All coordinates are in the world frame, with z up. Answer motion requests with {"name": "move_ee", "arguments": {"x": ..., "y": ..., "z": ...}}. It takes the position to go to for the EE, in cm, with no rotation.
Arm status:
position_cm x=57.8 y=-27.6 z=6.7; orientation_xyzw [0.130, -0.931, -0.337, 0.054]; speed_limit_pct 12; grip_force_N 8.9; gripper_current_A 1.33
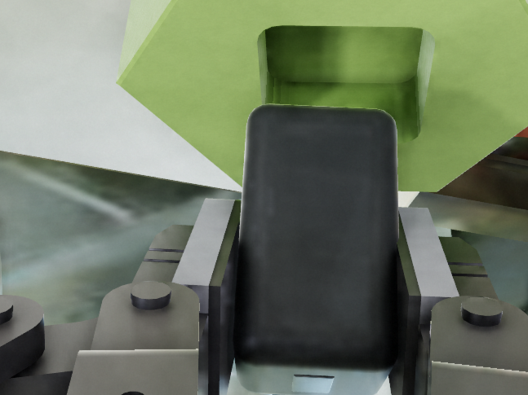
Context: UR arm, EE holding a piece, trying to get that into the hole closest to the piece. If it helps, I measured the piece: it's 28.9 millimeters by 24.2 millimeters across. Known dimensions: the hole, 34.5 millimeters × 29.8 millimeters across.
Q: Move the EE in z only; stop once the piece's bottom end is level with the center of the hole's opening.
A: {"name": "move_ee", "arguments": {"x": 57.8, "y": -27.6, "z": 5.7}}
